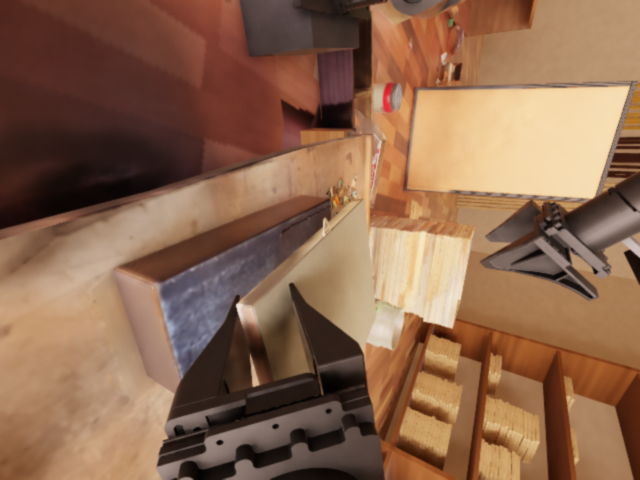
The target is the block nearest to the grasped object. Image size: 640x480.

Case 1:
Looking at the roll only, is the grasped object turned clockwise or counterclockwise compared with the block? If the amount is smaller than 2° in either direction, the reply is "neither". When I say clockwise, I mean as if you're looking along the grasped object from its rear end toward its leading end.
neither
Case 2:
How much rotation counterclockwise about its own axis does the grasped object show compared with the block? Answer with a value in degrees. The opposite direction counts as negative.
1.4
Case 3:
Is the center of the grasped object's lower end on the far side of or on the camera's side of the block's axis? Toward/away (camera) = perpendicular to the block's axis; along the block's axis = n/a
far side
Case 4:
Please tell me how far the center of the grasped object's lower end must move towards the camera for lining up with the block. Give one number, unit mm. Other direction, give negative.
25
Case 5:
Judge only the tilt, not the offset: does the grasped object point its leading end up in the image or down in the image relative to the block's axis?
down
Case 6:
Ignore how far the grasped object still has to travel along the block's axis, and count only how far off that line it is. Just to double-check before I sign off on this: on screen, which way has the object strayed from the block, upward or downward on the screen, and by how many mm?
Downward, 19 mm
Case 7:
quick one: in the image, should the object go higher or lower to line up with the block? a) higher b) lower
a
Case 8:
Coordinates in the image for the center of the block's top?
(276, 274)
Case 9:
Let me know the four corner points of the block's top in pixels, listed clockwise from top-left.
(151, 286), (331, 196), (332, 269), (184, 403)
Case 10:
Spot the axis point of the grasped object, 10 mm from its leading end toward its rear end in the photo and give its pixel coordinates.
(337, 312)
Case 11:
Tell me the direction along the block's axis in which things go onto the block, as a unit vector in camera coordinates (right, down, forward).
[-0.86, -0.18, 0.47]
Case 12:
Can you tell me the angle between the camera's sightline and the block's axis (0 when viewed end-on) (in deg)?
55.6
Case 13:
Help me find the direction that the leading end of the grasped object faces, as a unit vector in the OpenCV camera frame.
[-0.91, -0.01, 0.43]
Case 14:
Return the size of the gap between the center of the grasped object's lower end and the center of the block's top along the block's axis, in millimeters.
54
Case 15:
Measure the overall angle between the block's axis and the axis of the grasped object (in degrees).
10.2
